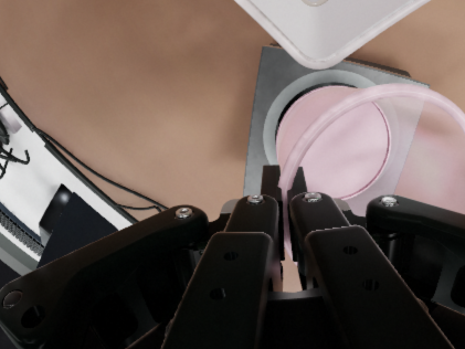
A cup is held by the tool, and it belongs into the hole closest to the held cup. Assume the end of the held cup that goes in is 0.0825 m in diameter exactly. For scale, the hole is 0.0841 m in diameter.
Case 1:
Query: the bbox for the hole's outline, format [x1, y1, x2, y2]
[275, 82, 388, 189]
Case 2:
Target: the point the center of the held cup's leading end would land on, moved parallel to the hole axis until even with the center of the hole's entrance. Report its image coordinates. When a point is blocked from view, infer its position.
[333, 140]
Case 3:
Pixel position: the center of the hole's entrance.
[332, 139]
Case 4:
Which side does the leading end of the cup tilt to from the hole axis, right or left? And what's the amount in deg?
10 degrees left
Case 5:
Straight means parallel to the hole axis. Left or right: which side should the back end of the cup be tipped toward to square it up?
Left
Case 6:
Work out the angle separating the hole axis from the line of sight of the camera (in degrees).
21
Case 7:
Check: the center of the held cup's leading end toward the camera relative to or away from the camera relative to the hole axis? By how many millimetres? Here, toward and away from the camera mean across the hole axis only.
0.4 mm away
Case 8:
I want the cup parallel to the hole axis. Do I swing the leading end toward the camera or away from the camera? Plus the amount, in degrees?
5 degrees toward
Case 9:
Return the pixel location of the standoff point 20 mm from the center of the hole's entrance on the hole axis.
[335, 150]
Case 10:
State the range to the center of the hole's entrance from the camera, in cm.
20.3 cm
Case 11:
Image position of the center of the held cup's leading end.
[335, 145]
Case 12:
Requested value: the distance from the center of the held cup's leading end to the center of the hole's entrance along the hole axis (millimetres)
10.6
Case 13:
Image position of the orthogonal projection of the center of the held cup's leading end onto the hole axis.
[334, 144]
